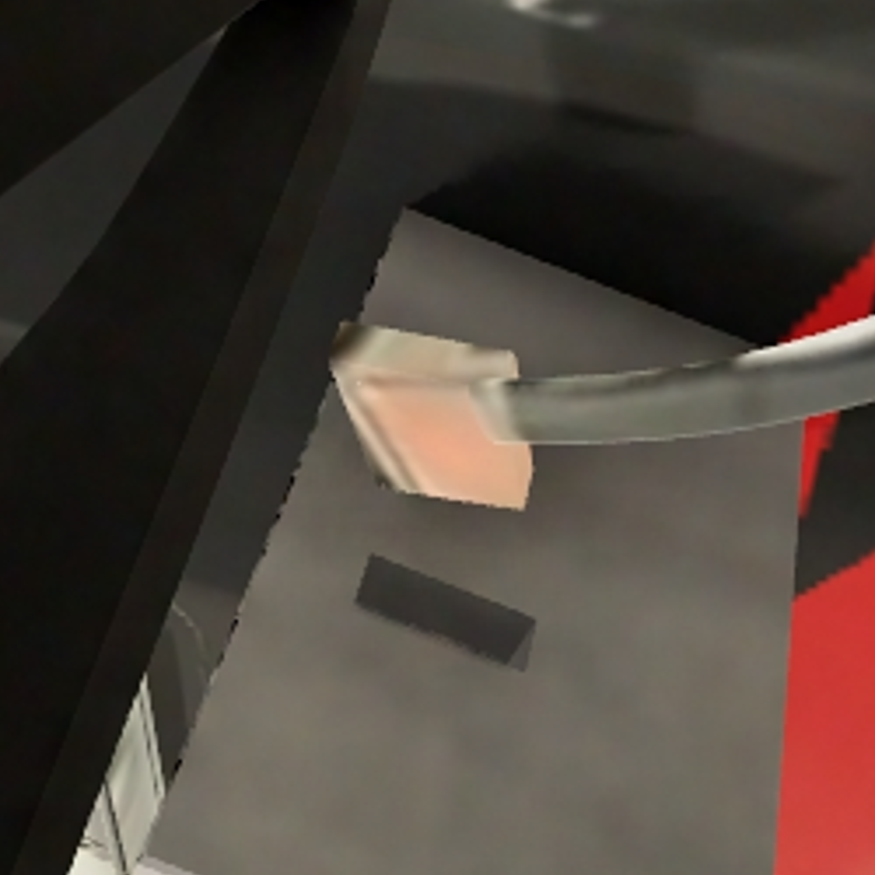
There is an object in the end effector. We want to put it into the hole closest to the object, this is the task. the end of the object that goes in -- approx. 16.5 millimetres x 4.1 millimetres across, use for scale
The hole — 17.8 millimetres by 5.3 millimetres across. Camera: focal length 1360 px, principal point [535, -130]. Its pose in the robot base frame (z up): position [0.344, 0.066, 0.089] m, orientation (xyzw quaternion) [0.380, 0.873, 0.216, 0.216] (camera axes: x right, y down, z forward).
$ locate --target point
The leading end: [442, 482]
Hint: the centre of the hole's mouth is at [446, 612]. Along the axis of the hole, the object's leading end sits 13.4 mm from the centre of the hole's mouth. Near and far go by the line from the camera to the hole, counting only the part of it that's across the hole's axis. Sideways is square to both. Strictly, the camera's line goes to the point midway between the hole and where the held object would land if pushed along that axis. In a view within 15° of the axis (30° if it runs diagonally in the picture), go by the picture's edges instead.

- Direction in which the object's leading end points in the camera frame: [-0.06, 0.82, 0.57]
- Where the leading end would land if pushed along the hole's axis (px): [409, 549]
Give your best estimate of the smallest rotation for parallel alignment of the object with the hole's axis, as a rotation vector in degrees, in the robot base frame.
[0, -1, -14]
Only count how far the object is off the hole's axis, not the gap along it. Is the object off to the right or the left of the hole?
It's off to the left.
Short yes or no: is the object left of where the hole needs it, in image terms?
Yes
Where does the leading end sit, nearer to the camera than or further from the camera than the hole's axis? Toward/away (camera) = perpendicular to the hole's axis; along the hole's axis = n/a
Further
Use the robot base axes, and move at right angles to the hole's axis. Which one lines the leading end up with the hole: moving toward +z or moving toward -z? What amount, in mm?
4.5 mm +z
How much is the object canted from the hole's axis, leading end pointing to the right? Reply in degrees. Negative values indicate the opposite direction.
13
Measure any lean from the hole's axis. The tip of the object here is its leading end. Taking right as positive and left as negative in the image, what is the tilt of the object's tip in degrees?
13°
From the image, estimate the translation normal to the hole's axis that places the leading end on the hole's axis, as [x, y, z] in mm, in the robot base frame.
[-2.0, 4.9, 4.5]
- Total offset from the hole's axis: 7.0 mm
